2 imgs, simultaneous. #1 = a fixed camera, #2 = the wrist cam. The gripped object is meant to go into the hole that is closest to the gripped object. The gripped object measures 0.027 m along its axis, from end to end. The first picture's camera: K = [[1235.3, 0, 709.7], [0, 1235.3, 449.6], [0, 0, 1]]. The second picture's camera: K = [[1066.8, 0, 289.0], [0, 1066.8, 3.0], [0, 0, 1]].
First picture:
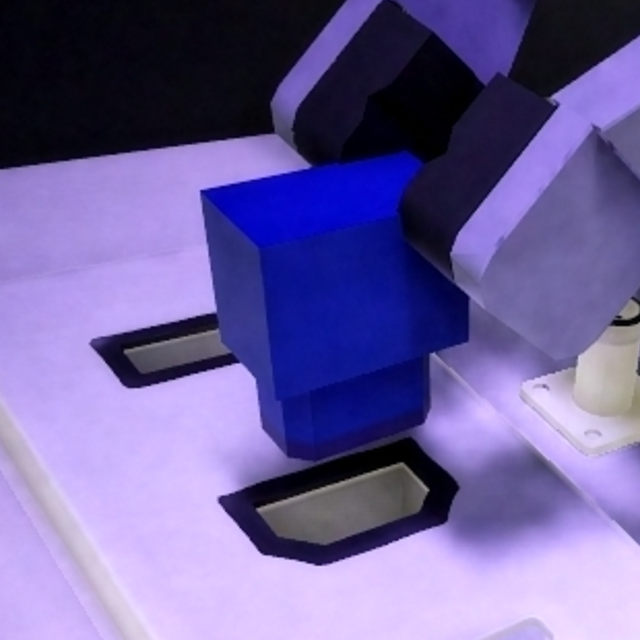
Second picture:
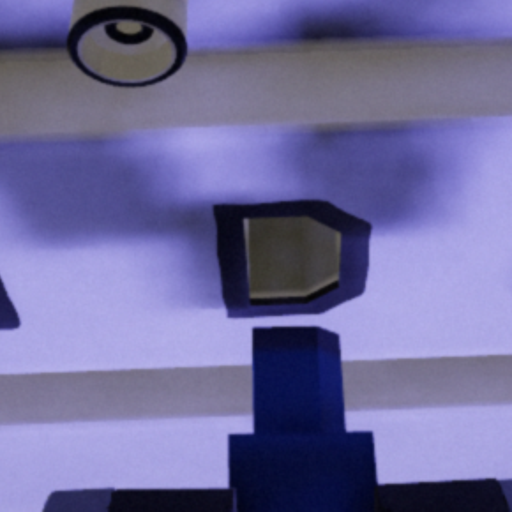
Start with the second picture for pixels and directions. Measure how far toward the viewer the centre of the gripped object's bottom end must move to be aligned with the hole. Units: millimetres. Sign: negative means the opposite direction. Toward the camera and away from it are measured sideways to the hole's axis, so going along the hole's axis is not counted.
-0.2

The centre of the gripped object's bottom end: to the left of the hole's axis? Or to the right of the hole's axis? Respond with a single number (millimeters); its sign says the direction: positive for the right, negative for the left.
0.0

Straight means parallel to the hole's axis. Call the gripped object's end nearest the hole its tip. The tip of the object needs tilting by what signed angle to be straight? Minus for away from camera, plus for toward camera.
-3°

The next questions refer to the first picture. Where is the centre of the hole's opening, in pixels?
(350, 502)

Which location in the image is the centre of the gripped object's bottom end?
(352, 423)

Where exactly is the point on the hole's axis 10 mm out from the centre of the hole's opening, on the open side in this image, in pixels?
(350, 430)

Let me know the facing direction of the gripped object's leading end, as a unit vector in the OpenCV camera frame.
[-0.12, 0.79, 0.60]

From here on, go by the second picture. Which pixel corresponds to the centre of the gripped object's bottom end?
(297, 360)

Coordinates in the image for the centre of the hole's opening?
(293, 263)

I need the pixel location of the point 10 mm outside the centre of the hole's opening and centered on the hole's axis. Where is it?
(297, 353)

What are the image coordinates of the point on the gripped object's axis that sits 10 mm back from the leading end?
(300, 465)

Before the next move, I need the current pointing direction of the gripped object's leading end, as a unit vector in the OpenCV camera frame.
[-0.03, -0.77, 0.64]

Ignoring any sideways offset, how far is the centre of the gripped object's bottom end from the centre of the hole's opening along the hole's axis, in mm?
10.8 mm

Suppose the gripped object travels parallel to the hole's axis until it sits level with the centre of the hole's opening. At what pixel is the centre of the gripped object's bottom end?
(293, 262)

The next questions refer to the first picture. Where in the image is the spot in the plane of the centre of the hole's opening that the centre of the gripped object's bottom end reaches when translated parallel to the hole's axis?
(352, 502)
